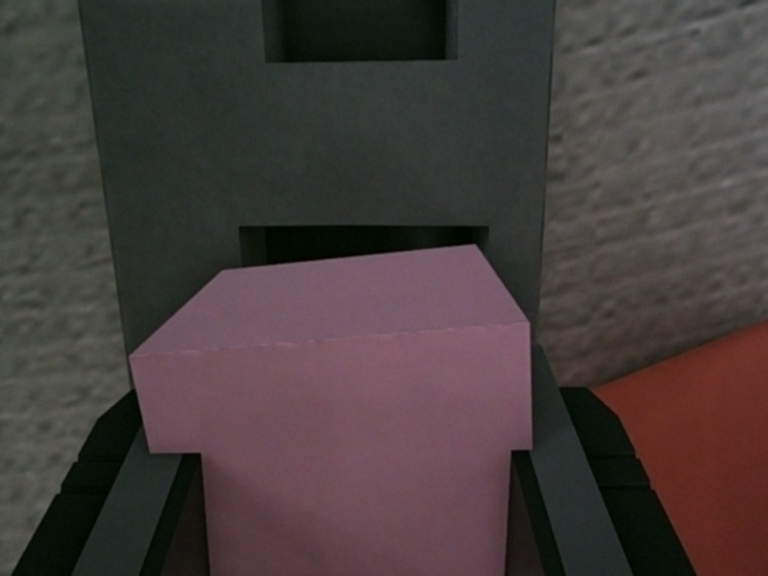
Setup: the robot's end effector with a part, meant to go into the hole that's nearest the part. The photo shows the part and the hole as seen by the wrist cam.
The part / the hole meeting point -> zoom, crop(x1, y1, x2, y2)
crop(170, 106, 640, 576)
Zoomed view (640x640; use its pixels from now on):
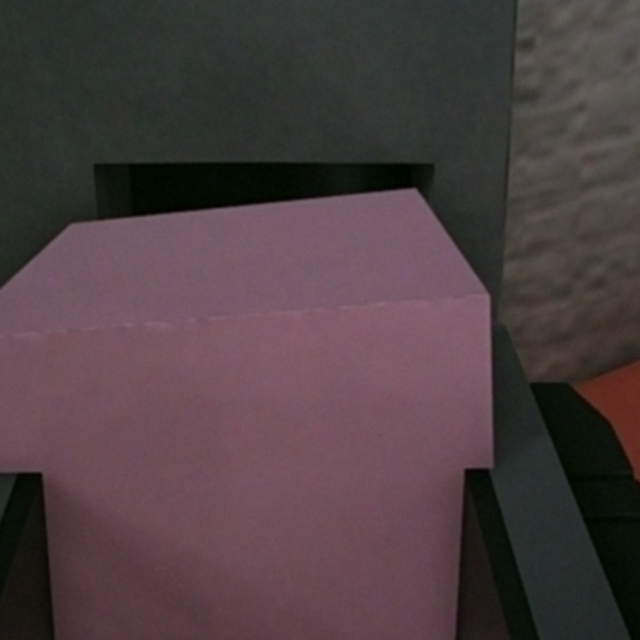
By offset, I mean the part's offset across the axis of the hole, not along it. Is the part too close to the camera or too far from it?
Too far
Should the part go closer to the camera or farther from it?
Closer
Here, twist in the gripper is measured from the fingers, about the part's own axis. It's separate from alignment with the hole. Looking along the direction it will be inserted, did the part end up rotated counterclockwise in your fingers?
Yes
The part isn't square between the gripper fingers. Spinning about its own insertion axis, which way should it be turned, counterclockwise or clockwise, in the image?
clockwise
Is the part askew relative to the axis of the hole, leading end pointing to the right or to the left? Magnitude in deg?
Left, 0.8 deg
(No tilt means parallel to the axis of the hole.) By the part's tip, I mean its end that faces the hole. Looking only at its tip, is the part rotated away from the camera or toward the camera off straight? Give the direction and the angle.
Away from the camera, 1.9°
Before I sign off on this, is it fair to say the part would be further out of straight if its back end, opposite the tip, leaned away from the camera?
No
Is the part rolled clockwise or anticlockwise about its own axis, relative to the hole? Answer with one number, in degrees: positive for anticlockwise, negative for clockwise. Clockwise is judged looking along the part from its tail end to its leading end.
5.2
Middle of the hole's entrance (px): (269,324)
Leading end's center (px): (265,369)
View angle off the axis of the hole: 21.7 deg
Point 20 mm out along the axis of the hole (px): (264,404)
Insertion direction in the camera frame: [0.00, -0.29, 0.96]
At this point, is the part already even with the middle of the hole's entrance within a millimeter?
No
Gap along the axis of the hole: 9 mm
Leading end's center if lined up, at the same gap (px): (267,355)
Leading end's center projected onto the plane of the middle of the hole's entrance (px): (267,337)
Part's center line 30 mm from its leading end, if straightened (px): (252,540)
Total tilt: 2.1 deg
